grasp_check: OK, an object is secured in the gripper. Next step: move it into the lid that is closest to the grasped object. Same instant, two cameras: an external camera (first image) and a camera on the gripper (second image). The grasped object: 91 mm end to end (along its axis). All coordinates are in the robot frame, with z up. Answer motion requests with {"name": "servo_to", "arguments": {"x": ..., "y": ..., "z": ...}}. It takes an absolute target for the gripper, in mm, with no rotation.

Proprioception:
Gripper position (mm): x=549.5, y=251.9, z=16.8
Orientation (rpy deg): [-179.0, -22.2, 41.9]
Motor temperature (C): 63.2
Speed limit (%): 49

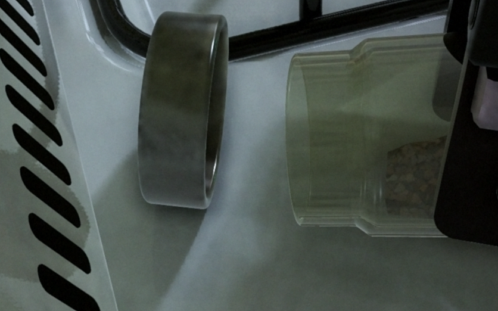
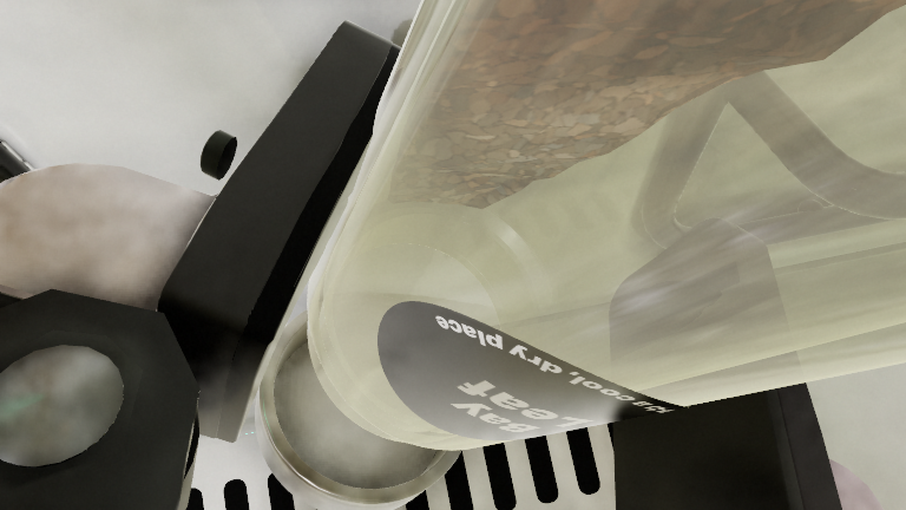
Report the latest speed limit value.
49%

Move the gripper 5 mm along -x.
{"name": "servo_to", "arguments": {"x": 544.5, "y": 251.9, "z": 16.8}}
